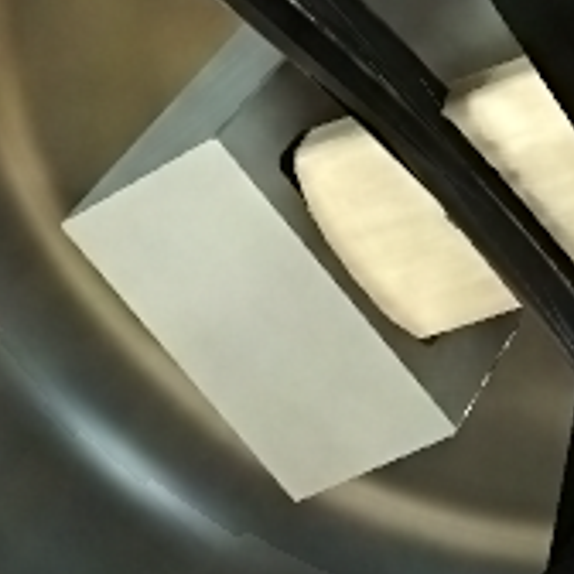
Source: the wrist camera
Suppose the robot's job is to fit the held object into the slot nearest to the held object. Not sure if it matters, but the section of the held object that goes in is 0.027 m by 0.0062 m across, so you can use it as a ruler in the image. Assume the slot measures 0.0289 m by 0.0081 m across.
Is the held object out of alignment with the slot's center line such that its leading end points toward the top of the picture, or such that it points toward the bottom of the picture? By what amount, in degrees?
Up, 6°
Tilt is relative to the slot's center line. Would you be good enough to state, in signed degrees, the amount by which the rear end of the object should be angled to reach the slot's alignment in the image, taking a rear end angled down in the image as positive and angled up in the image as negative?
-6°
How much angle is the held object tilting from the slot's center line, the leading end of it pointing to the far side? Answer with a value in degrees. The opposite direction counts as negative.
-3
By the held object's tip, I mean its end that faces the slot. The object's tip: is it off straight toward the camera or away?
Toward, by 3°.
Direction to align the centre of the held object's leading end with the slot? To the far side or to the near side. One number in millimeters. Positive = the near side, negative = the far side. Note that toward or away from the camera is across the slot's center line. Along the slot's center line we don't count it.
-4.5
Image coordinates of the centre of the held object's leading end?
(343, 242)
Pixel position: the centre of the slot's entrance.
(366, 238)
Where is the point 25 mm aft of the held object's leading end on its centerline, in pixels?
(513, 180)
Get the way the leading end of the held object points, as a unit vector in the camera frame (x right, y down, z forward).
[-0.80, 0.35, 0.48]
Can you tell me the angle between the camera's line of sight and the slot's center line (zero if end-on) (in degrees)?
48°
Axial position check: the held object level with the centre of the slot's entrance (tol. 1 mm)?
Yes
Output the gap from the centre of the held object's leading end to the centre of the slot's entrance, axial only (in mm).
0.6 mm
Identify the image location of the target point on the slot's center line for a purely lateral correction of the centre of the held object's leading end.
(370, 236)
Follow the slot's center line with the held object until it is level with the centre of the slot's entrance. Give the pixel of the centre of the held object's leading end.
(339, 244)
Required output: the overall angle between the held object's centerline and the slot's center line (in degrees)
6°
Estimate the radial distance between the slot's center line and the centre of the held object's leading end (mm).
4.6 mm
